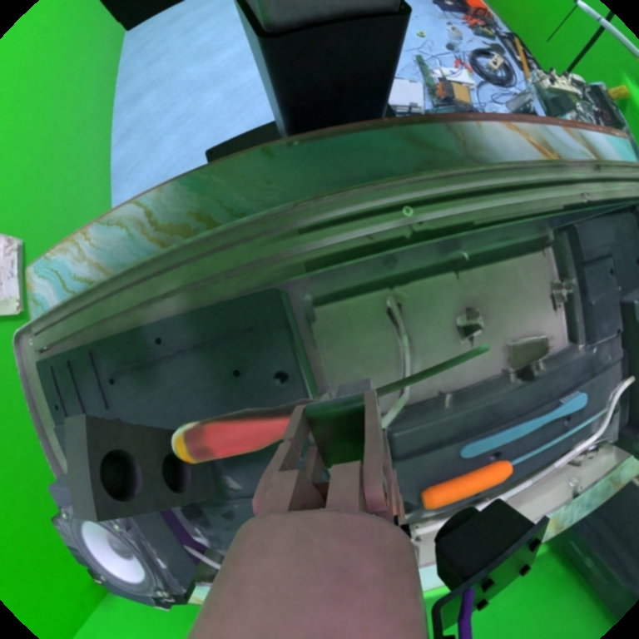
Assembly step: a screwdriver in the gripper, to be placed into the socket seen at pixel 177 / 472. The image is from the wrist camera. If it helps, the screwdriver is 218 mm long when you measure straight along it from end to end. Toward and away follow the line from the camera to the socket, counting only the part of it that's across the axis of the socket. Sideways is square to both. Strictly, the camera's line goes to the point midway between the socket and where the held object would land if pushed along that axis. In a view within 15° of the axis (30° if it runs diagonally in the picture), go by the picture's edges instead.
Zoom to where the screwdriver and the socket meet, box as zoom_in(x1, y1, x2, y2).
zoom_in(110, 320, 330, 540)
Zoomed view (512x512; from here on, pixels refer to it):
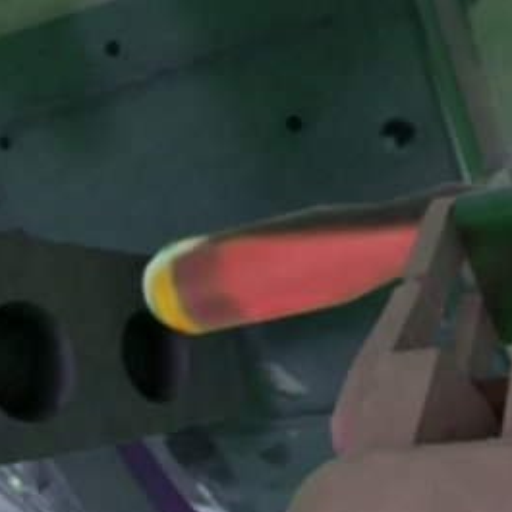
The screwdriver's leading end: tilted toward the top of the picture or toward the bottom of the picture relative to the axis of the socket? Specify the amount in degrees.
Down, 1°
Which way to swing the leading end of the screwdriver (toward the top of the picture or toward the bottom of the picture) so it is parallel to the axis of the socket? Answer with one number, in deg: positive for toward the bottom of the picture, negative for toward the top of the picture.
-1
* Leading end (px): (165, 291)
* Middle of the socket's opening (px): (156, 355)
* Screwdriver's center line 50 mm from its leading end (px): (312, 262)
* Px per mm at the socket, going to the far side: 1.9
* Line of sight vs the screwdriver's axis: 55°
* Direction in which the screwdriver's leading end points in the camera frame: [-0.95, 0.30, 0.05]
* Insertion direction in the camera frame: [-0.95, 0.29, 0.06]
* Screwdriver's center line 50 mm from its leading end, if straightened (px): (312, 265)
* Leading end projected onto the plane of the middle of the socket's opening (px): (141, 295)
